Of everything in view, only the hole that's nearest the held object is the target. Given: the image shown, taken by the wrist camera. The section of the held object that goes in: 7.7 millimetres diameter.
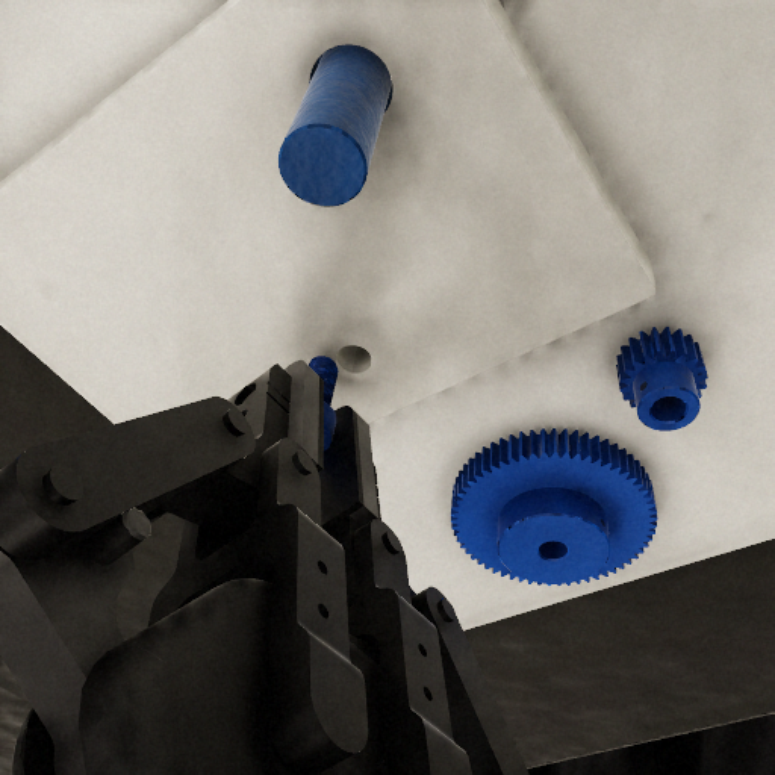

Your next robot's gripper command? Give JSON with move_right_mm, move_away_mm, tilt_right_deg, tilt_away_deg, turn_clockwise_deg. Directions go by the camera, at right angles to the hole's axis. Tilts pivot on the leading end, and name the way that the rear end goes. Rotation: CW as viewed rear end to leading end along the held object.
{"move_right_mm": 7.1, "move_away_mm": -2.0, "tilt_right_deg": 0, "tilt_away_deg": 2, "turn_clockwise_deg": 0}
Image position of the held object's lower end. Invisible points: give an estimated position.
[323, 367]
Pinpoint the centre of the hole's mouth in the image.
[354, 360]
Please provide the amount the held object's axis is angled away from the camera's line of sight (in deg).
39 degrees
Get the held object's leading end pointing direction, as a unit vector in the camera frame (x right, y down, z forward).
[0.10, -0.63, 0.77]
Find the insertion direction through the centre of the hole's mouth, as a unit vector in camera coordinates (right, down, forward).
[0.11, -0.65, 0.75]
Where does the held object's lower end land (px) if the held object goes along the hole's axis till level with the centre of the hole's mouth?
[325, 359]
